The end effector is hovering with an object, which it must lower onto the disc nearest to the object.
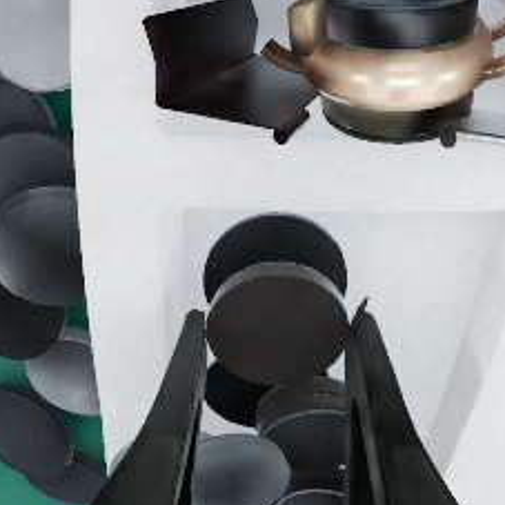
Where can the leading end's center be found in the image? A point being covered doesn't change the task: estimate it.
(277, 318)
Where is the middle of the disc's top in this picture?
(276, 284)
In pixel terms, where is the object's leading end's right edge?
(345, 315)
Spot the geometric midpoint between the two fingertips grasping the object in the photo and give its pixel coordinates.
(279, 321)
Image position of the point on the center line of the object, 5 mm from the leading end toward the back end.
(277, 330)
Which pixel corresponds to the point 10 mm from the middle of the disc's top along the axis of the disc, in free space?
(277, 305)
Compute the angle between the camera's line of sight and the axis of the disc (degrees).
33°
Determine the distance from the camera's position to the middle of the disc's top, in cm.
15.2 cm
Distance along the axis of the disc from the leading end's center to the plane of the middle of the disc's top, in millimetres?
15.7 mm
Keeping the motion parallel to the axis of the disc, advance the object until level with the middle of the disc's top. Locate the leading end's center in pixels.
(276, 284)
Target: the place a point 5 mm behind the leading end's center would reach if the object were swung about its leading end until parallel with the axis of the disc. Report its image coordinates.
(278, 330)
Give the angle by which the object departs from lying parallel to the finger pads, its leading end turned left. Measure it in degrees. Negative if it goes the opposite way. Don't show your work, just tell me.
0
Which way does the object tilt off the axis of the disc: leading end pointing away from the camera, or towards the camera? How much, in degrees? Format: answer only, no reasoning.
0°
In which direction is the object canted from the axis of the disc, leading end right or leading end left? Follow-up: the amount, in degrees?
right, 1°
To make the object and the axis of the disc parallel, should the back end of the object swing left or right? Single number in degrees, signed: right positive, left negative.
1
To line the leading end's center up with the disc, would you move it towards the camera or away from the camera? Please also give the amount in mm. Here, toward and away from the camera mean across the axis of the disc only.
towards, 0.1 mm
